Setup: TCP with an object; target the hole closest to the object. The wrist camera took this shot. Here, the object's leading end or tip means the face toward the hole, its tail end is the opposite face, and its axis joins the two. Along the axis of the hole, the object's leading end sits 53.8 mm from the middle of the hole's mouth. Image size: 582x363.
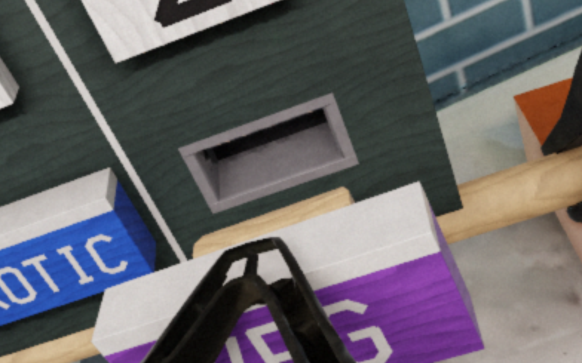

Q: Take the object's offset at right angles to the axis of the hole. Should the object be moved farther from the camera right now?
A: Yes
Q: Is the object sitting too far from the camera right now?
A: No
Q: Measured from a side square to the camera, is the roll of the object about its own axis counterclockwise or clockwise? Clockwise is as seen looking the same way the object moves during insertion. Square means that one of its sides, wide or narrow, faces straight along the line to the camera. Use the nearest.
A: Counterclockwise
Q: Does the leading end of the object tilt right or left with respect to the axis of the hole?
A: Right
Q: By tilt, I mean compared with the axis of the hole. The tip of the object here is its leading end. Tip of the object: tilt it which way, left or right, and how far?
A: 5.7° to the left
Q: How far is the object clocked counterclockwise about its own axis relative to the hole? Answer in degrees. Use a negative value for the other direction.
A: 4.9
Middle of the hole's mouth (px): (269,156)
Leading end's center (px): (284,233)
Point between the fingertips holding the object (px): (286,311)
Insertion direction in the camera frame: [-0.04, -0.58, 0.82]
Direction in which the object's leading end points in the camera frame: [0.06, -0.58, 0.81]
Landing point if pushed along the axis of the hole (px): (266,119)
